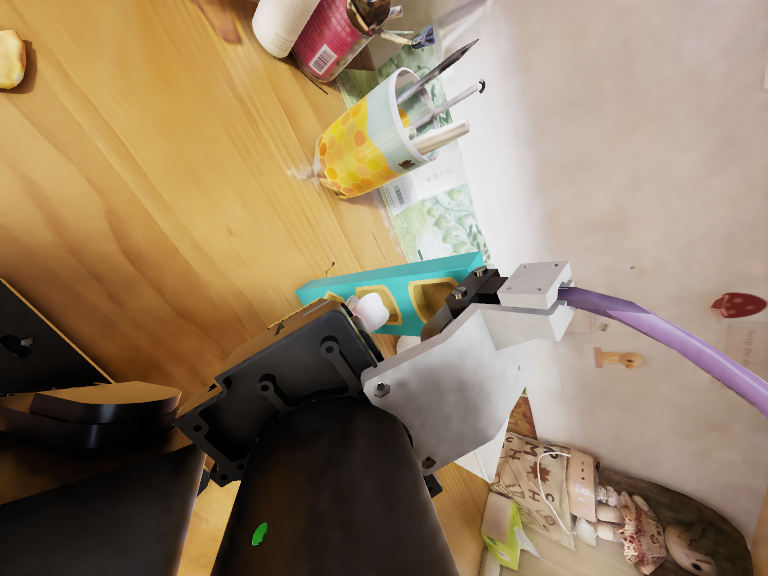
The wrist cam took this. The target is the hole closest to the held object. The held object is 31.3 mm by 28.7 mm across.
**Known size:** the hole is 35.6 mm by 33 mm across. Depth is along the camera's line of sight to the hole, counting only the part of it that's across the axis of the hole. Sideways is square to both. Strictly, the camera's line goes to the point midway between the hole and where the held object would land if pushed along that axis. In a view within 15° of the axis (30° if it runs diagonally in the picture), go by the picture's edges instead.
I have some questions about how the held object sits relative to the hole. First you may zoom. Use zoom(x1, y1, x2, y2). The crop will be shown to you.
zoom(340, 240, 440, 340)
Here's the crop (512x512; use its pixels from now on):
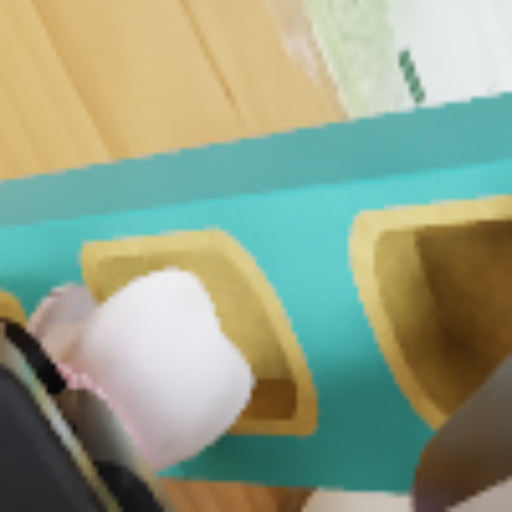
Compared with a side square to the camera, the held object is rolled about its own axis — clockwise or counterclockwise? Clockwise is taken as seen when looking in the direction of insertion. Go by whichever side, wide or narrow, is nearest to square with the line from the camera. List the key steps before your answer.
Across its leading end, its midline runs from (131, 273) to (199, 386)
Square to the camera, that would run from (117, 281) to (215, 381)
So it's rolled about 24° clockwise
Answer: clockwise
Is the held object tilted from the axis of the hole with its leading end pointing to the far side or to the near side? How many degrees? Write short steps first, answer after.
If it were straight, the held object would be seen about 53° from end-on
It's seen about 58° from end-on
Its tail end leans 58 - 53 = 5° to the far side, so its leading end points to the near side
Answer: near side, 5°
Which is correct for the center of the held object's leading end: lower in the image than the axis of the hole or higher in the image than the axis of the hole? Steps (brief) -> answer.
Leading end at (166, 331), hole at (195, 337)
Gap along the axis ≈ 4.8 mm
Pushed straight in, it lands at (182, 315)
Its miss has a component of 24.9 px toward the top of the picture
Scale that way ≈ 6.04 px/mm
Offset = 24.9 / 6.04 = 4.1 mm
Answer: higher
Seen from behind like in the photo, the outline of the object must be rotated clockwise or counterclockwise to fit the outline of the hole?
clockwise
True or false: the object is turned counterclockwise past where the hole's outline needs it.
True
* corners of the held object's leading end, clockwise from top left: (75, 282), (194, 264), (264, 384), (141, 388)
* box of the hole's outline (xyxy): [98, 248, 296, 420]
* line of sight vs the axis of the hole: 52°
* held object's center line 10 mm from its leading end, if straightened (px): (128, 366)
